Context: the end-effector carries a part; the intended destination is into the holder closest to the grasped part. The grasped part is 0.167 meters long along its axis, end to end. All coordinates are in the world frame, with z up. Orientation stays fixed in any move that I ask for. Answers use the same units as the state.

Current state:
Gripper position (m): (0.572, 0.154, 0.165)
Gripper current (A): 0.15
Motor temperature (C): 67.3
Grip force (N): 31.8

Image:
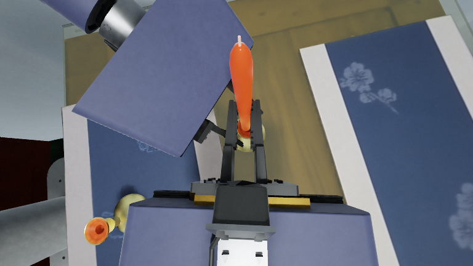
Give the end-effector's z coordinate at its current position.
0.165
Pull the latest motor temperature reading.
67.3 C
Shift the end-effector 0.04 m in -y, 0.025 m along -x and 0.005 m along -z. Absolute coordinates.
(0.547, 0.114, 0.160)
